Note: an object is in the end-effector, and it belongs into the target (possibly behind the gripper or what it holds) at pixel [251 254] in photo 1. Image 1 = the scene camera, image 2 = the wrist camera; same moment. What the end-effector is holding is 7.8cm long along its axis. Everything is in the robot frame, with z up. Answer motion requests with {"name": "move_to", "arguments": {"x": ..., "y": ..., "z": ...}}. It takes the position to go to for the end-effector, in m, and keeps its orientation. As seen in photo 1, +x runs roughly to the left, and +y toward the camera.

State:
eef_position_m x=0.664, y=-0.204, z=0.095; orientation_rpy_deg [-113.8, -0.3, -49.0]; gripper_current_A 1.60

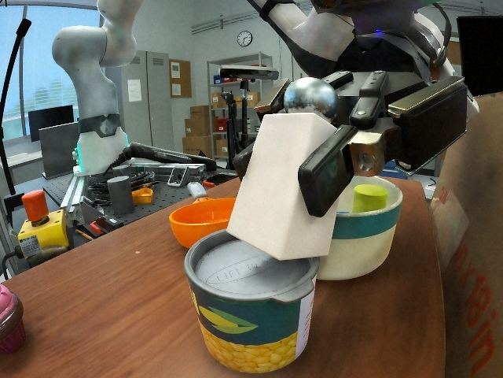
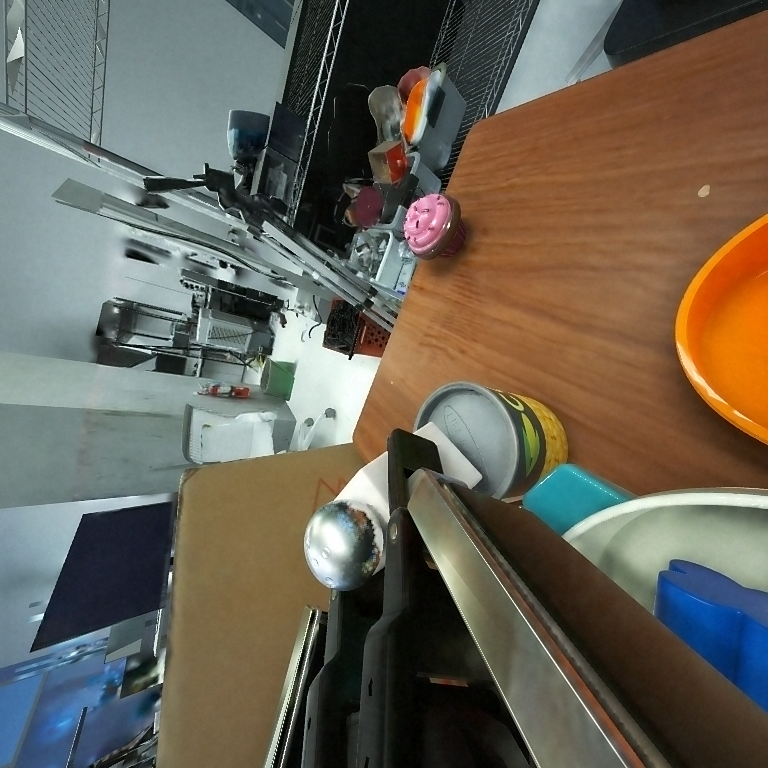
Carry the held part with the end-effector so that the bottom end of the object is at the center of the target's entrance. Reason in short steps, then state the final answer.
Now at x=0.664, y=-0.204, z=0.095
Move by x=0.012, y=-0.006, z=-0.008
x: 0.664 + 0.012 = 0.676
y: -0.204 - 0.006 = -0.210
z: 0.095 - 0.008 = 0.087
Final answer: {"name": "move_to", "arguments": {"x": 0.676, "y": -0.210, "z": 0.087}}
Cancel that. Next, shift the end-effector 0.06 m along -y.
{"name": "move_to", "arguments": {"x": 0.664, "y": -0.264, "z": 0.095}}
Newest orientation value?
[-113.8, -0.3, -49.0]
